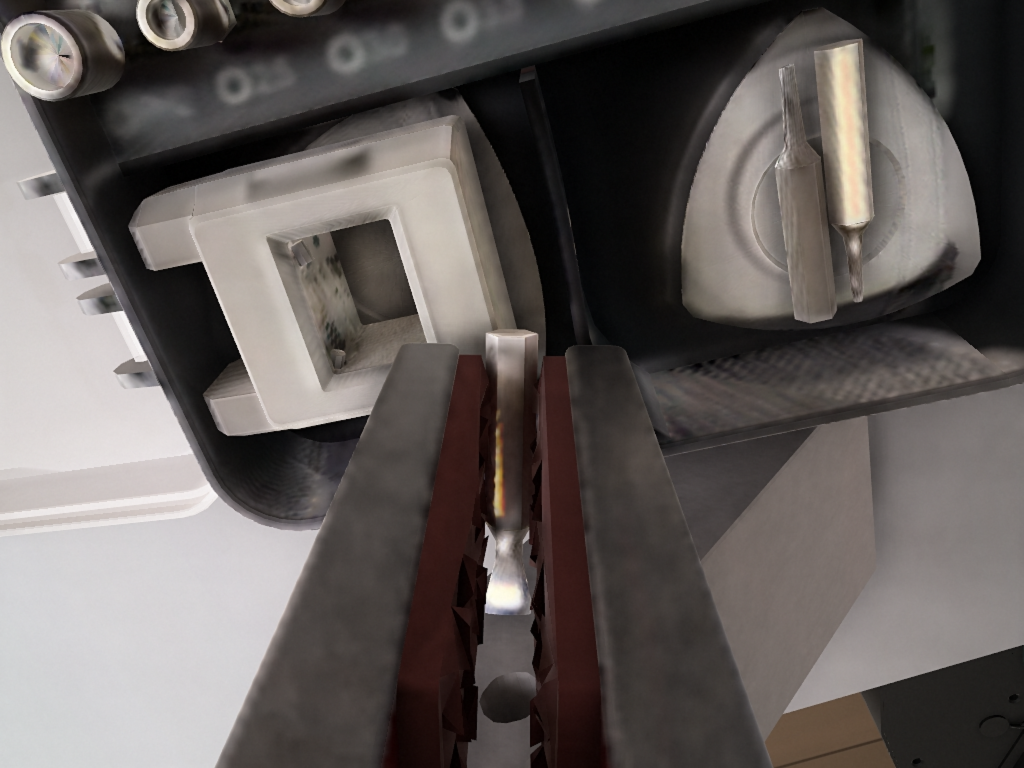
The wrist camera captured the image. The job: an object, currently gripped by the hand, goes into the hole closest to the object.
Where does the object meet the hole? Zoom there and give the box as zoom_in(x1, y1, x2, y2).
zoom_in(150, 268, 650, 768)
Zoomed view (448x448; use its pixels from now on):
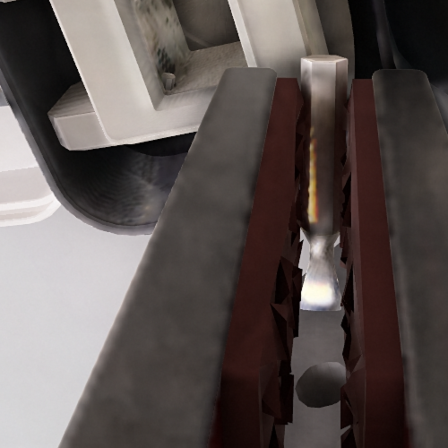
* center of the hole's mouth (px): (323, 384)
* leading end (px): (320, 309)
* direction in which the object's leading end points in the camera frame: [-0.02, 0.97, 0.24]
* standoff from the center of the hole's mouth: 8 mm
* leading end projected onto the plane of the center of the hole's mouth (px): (338, 366)
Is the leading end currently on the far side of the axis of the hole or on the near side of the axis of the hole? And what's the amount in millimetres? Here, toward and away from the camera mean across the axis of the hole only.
far side, 2 mm
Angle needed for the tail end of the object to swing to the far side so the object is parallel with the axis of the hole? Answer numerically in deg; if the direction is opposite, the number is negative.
-8.5
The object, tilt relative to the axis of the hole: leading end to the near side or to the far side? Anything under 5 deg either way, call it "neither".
near side
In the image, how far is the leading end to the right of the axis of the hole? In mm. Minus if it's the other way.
+2
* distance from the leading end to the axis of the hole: 3 mm
